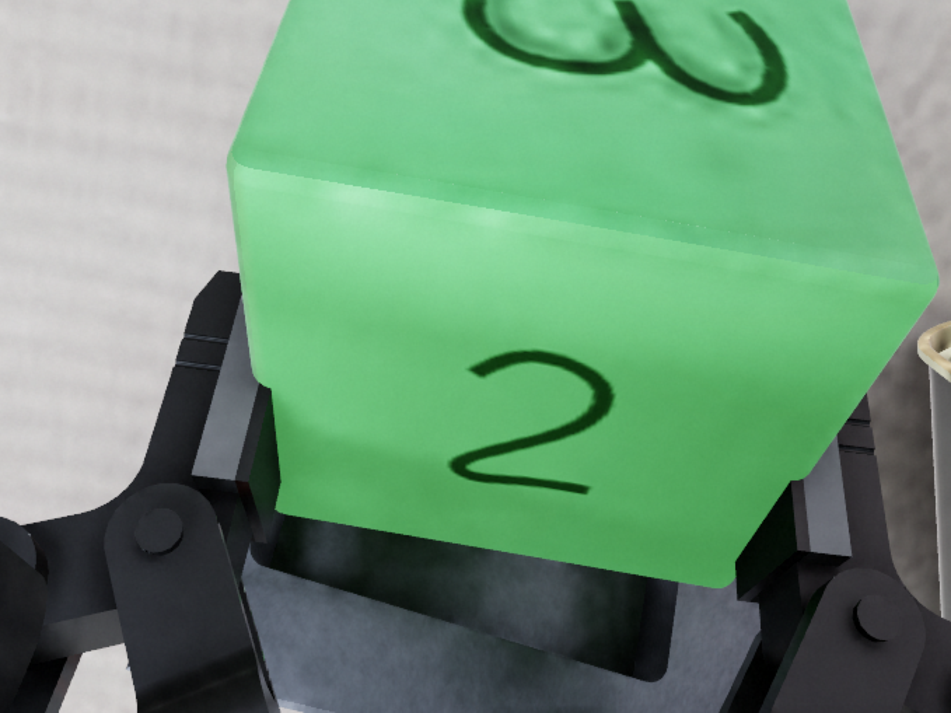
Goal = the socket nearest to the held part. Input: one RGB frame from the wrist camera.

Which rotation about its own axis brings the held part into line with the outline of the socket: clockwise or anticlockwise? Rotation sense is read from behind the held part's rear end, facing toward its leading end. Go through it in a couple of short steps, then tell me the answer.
Across its leading end, its midline runs from (310, 341) to (710, 392)
Matched to the socket, that would run from (316, 323) to (711, 410)
So it's rolled about 6° anticlockwise
Answer: Clockwise

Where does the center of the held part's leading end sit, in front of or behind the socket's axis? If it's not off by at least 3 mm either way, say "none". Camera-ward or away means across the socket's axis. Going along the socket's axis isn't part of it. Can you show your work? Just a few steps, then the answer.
Leading end at (512, 366), socket at (499, 415)
Gap along the axis ≈ 13.3 mm
Pushed straight in, it lands at (504, 390)
Its miss has a component of 25.5 px away from the viewer
Scale that way ≈ 5.11 px/mm
Offset = 25.5 / 5.11 = 5.0 mm
Answer: Behind

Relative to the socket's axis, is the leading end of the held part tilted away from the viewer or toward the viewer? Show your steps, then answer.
If it were straight, the held part would be seen about 20° from end-on
It's seen about 38° from end-on
Its rear end leans 38 - 20 = 18° away from the viewer, so its leading end points toward the viewer
Answer: Toward

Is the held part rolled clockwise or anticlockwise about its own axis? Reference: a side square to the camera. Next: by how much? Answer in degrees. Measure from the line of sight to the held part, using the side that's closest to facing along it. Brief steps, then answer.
Across its leading end, its midline runs from (310, 341) to (710, 392)
Square to the camera, that would run from (316, 323) to (711, 410)
So it's rolled about 6° anticlockwise
Answer: 6° anticlockwise
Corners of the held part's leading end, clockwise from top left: (347, 197), (695, 243), (731, 592), (260, 536)
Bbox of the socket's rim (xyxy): [237, 192, 719, 683]
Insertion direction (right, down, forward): [-0.08, 0.39, 0.92]
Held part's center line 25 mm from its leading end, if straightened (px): (529, 311)
